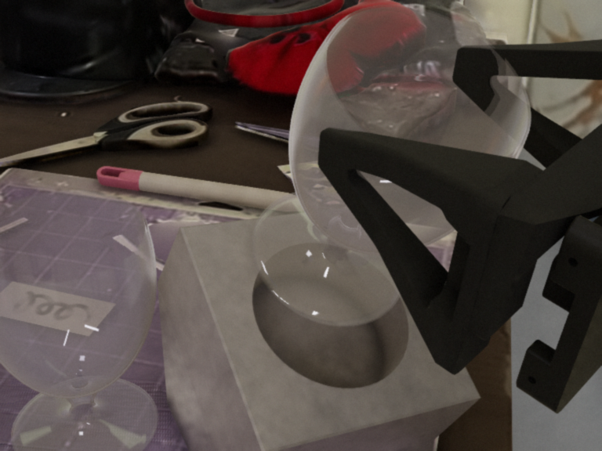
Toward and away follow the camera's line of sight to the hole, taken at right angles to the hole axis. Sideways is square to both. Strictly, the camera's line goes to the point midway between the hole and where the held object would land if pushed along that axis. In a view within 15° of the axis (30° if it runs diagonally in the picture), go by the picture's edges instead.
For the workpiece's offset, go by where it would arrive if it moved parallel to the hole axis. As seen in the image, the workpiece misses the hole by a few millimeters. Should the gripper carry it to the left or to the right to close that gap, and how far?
To the right, 13.8 mm

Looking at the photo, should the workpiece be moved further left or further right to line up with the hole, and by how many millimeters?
Further right, 13.8 mm

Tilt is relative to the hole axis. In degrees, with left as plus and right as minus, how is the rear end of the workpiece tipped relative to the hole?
+2°

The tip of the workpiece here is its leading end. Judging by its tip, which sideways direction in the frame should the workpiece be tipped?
Left

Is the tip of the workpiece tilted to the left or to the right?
The tip is tilted to the right.

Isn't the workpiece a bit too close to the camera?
No

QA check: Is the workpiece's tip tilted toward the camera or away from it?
The tip is tilted 3° away from the camera.

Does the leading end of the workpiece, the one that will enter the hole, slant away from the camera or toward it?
away
